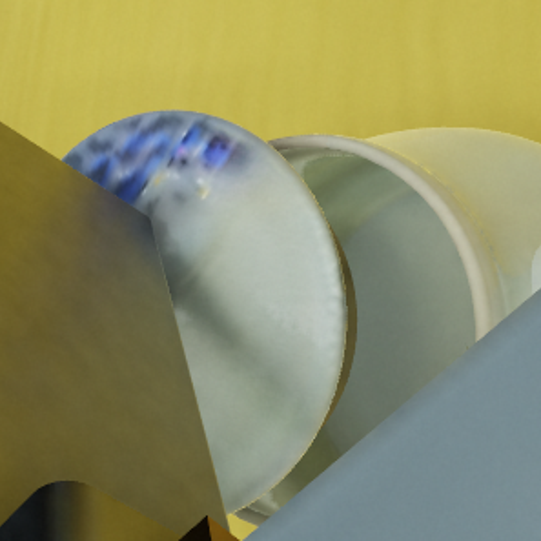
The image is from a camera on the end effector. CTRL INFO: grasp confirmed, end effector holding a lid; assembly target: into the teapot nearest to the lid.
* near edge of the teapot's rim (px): (474, 355)
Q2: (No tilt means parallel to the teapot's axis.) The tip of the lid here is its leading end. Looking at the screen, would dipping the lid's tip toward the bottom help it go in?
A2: Yes
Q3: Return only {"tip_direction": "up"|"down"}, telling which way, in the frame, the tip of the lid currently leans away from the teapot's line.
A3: {"tip_direction": "up"}
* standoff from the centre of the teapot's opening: 2.8 mm
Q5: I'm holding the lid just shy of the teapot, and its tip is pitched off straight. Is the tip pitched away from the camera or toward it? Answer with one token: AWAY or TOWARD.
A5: AWAY
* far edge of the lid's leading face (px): (83, 297)
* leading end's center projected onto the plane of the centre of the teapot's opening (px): (215, 316)
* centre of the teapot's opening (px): (284, 326)
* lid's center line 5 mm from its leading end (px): (188, 313)
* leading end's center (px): (205, 315)
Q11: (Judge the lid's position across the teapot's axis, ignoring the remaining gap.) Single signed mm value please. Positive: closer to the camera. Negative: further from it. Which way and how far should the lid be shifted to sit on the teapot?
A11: 13.2
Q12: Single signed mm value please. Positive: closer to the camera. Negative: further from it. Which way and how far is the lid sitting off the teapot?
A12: -13.2
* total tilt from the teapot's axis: 5°
